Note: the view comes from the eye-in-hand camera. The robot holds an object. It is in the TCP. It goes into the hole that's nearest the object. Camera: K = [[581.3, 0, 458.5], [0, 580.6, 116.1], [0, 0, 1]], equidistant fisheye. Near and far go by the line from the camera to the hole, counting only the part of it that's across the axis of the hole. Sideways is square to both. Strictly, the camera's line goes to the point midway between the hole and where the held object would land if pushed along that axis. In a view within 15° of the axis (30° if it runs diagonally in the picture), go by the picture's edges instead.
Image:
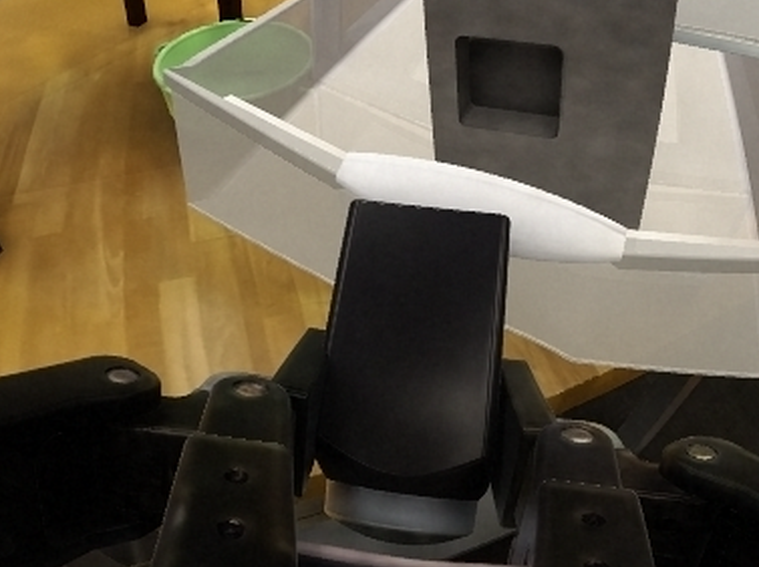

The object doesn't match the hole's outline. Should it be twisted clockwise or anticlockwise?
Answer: anticlockwise

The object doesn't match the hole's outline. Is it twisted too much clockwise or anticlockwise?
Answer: clockwise

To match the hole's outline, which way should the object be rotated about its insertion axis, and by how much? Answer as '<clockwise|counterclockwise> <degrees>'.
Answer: counterclockwise 6

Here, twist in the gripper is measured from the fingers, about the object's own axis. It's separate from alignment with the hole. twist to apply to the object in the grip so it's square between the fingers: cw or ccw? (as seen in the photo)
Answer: cw

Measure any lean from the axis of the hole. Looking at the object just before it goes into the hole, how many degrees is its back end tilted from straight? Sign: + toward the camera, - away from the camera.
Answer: -17°

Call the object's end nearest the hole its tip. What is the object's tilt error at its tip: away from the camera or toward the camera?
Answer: The tip is off by 17° toward the camera.

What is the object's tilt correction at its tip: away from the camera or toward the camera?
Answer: The tip needs 17° away from the camera.

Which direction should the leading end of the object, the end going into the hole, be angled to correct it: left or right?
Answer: right

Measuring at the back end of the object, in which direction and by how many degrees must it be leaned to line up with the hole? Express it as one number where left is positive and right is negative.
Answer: +17°

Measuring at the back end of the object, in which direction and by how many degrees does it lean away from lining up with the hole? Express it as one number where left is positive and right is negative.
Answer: -17°
